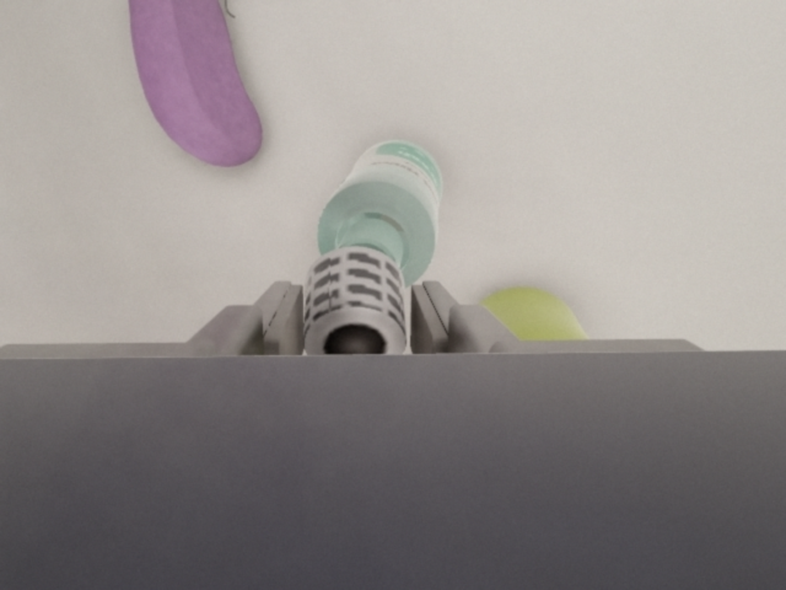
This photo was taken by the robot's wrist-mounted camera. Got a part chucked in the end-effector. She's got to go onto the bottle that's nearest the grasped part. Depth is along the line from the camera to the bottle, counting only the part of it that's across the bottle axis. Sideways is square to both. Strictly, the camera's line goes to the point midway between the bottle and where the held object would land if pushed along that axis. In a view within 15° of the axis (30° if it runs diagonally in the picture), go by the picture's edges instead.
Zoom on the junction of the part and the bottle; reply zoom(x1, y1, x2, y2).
zoom(330, 220, 490, 380)
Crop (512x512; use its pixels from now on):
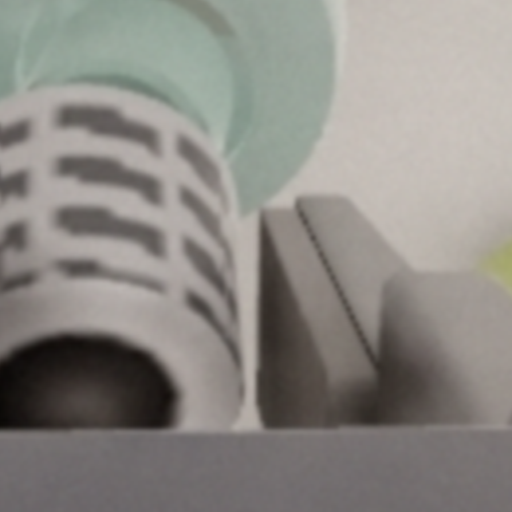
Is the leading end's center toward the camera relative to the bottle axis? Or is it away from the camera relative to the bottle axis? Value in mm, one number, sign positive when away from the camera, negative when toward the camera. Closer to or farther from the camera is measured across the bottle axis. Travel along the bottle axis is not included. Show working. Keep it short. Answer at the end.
Leading end at (78, 214), bottle at (107, 163)
Gap along the axis ≈ 12.0 mm
Pushed straight on, it lands at (97, 165)
Its miss has a component of 5.7 px away from the camera
Scale that way ≈ 10.15 px/mm
Offset = 5.7 / 10.15 = 0.6 mm
Answer: 0.6
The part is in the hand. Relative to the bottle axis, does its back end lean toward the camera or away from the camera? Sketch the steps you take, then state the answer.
Leading end at (78, 214)
20 mm back along its center line: (79, 376)
If it were straight, that would be at (38, 312)
The difference has a component of 51.1 px away from the camera
At about 11.55 px/mm, that's 51.1 / 11.55 = 4.4 mm
Its back end leans asin(4.4 / 20) = 13° that way, so its leading end points toward the camera
Answer: Away
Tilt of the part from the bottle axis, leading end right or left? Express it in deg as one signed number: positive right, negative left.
-14
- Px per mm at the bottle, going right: 11.0
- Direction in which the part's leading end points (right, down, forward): [-0.05, -0.64, 0.77]
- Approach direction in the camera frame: [0.09, -0.39, 0.92]
